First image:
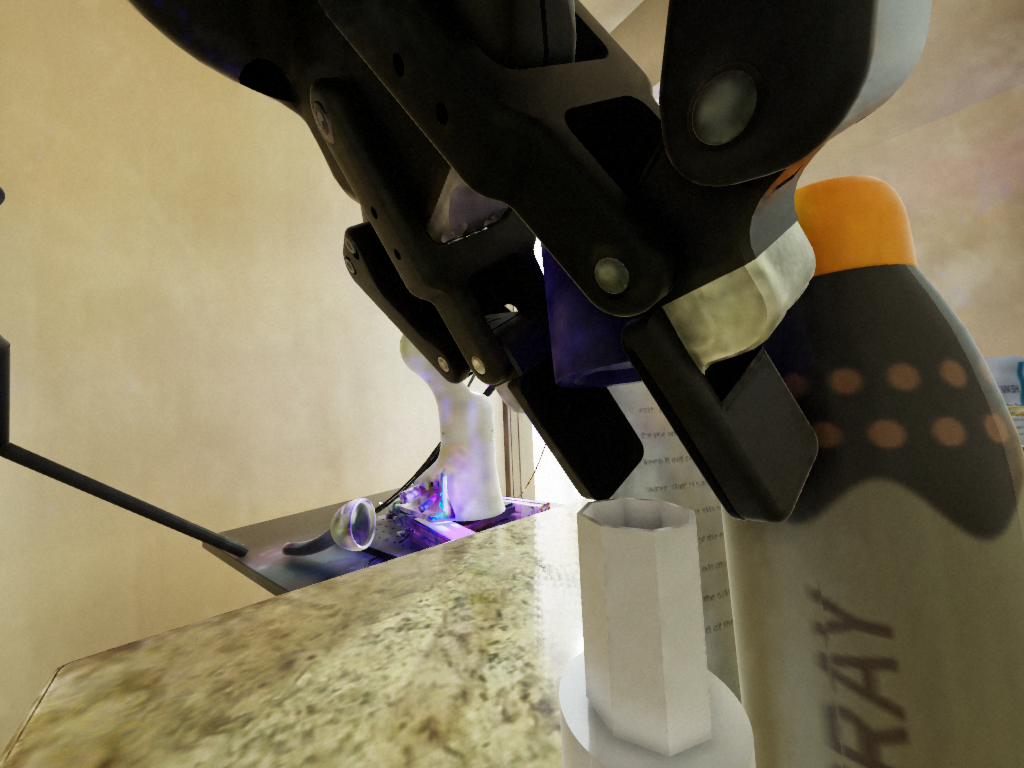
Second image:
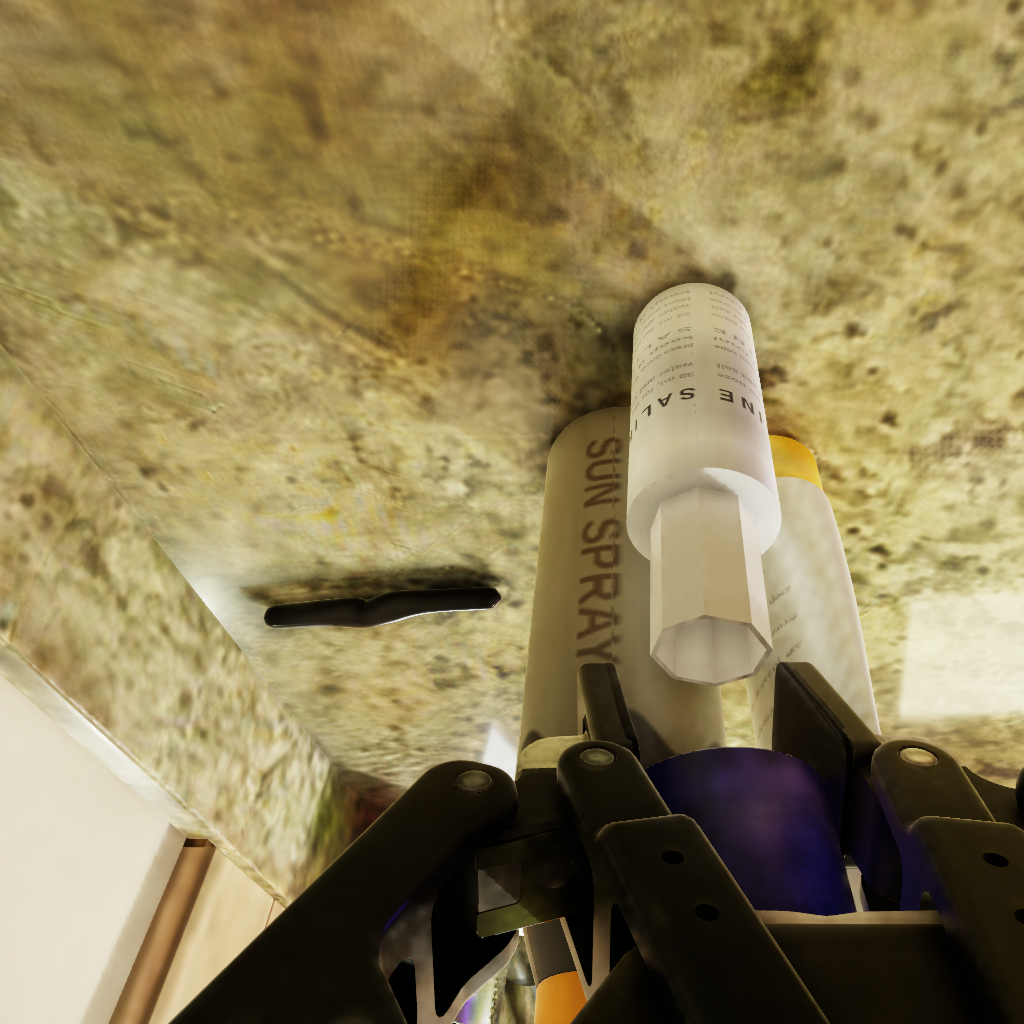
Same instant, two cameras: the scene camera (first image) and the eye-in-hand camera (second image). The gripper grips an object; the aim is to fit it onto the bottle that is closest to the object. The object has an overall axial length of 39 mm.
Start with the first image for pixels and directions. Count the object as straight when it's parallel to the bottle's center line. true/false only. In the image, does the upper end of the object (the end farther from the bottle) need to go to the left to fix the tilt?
false
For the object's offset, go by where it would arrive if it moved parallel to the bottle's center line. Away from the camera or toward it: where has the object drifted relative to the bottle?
Away from it
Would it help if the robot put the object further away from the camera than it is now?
No
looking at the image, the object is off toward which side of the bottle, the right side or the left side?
the right side
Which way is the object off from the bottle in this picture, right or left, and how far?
Right, 1.9 mm
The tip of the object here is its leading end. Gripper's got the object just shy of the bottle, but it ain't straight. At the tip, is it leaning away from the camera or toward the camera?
Toward
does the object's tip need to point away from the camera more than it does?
yes
